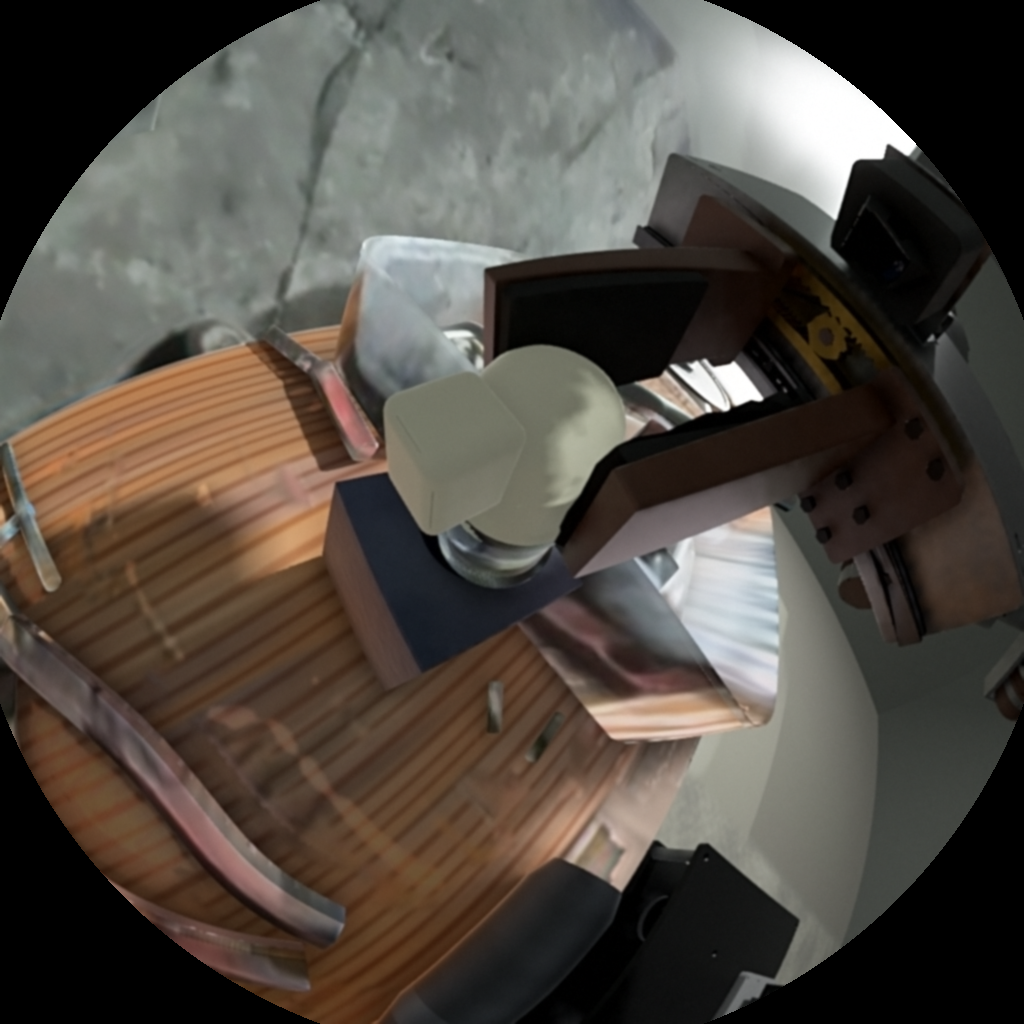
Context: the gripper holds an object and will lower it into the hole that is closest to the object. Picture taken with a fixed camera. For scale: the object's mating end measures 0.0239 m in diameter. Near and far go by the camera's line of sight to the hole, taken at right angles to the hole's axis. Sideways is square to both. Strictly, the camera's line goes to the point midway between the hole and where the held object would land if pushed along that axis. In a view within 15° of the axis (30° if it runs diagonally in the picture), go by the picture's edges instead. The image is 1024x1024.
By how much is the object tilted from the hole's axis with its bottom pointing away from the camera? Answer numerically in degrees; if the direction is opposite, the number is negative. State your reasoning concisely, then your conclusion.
If it were straight, the object would be seen about 41° from end-on
It's seen about 27° from end-on
Its rear end leans 41 - 27 = 14° towards the camera, so its bottom points away from the camera
Answer: 14
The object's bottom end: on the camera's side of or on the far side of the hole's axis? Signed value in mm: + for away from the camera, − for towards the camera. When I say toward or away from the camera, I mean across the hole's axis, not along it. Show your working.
Bottom at (496, 532), hole at (474, 528)
Gap along the axis ≈ 4.9 mm
Pushed straight in, it lands at (485, 543)
Its miss has a component of 3.4 px towards the camera
Scale that way ≈ 3.56 px/mm
Offset = 3.4 / 3.56 = 1.0 mm
Answer: -1.0
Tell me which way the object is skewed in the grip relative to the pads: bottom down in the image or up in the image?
Down
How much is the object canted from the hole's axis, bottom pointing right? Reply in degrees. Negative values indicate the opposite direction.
10
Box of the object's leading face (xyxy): [438, 483, 550, 588]
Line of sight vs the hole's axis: 39°
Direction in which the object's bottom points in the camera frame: [-0.22, 0.47, 0.86]
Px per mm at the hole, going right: 4.6
